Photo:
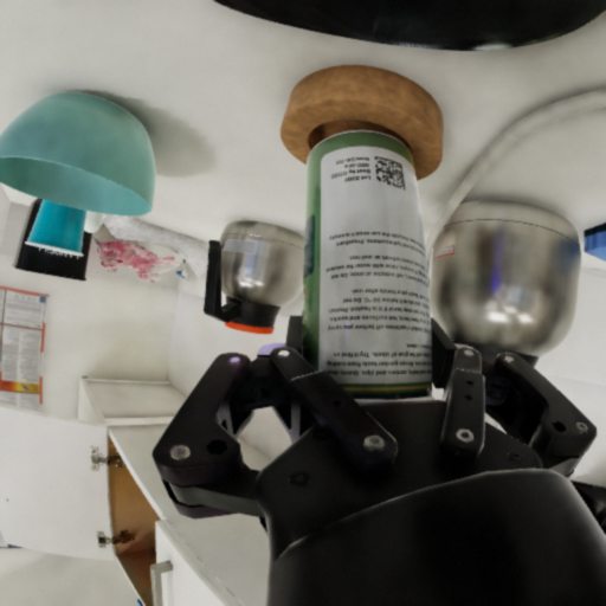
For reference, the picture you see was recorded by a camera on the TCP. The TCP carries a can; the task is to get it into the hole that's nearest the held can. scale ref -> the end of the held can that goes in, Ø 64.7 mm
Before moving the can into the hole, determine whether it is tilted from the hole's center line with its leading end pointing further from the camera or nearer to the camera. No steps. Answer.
Further

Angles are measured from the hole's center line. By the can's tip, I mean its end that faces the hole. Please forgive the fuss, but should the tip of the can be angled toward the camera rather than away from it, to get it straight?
Yes

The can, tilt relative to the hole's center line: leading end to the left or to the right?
Left

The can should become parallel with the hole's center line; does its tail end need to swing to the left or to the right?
Left

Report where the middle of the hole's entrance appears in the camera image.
(360, 150)

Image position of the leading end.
(359, 163)

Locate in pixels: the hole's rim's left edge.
(307, 142)

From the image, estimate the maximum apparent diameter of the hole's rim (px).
107 px

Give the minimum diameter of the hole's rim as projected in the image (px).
52 px

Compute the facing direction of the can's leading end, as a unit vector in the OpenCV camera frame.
[0.03, -0.98, 0.21]

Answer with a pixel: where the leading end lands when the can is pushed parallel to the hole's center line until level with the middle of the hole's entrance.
(361, 150)

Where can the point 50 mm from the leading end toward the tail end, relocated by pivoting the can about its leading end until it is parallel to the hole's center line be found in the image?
(346, 240)

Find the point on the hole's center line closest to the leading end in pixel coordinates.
(358, 163)
